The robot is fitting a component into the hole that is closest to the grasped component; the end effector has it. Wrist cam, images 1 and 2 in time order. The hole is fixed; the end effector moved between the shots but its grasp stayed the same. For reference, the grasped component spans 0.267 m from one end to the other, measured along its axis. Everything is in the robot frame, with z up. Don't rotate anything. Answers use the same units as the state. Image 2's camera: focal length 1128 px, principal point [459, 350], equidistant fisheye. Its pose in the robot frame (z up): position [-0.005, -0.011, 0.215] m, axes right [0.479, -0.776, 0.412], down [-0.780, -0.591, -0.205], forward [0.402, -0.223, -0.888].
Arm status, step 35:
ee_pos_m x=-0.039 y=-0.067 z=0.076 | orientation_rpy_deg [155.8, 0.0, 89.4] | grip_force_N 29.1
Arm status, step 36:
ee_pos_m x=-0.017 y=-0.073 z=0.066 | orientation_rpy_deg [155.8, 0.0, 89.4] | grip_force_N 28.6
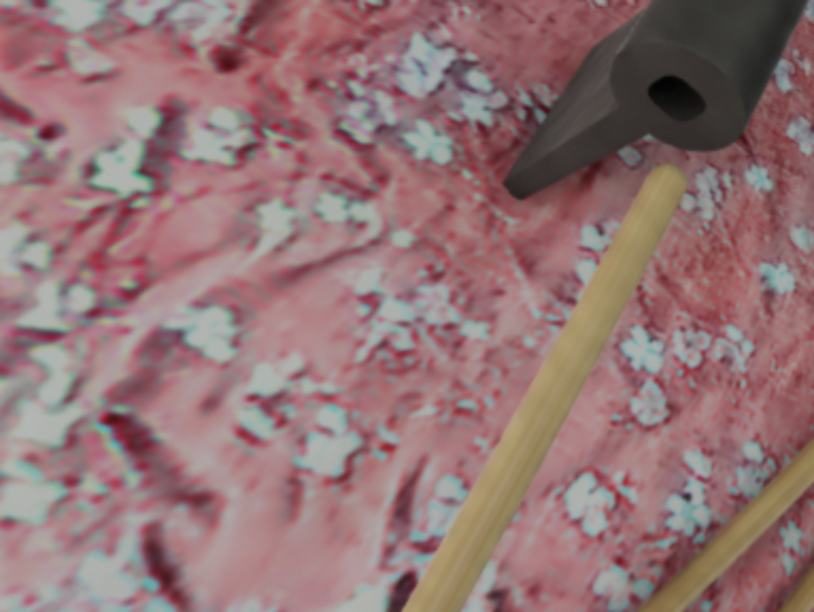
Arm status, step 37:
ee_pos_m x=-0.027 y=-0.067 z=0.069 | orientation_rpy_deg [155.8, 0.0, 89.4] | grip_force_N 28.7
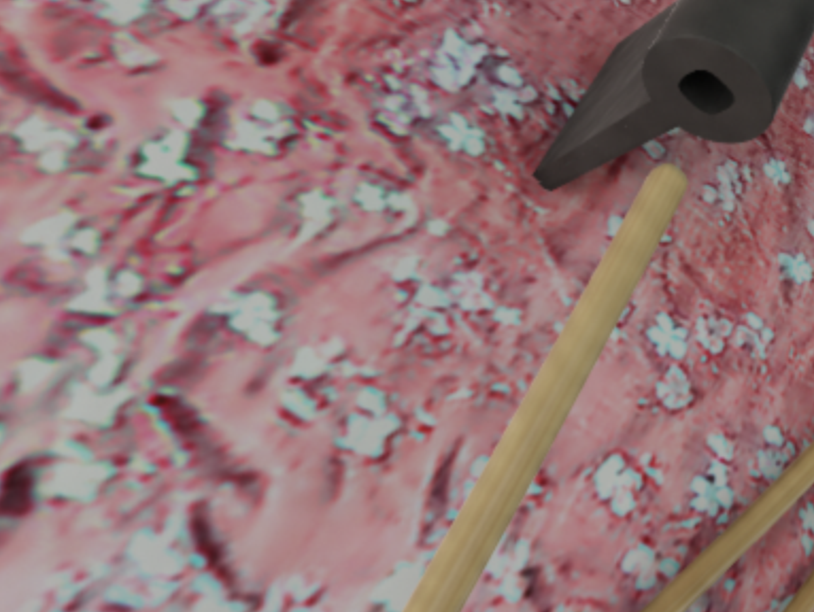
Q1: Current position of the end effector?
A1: x=-0.027 y=-0.067 z=0.069
